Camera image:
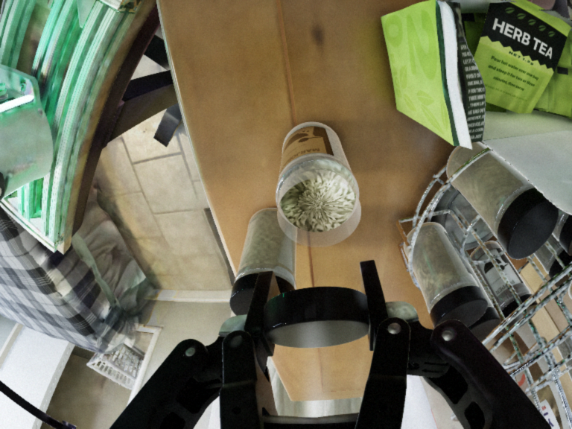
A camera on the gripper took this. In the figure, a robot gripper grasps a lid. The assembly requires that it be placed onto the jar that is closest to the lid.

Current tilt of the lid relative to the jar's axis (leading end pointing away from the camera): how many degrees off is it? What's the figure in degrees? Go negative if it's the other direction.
-14

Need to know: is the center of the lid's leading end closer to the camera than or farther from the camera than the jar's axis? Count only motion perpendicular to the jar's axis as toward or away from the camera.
Farther

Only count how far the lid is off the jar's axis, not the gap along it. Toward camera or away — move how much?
22.5 mm toward the camera.
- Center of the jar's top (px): (318, 203)
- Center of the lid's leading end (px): (316, 308)
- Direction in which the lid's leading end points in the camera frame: [-0.01, -0.75, 0.66]
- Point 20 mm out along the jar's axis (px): (320, 227)
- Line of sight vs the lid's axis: 69°
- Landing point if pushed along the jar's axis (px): (313, 238)
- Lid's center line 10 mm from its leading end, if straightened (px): (317, 328)
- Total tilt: 14°
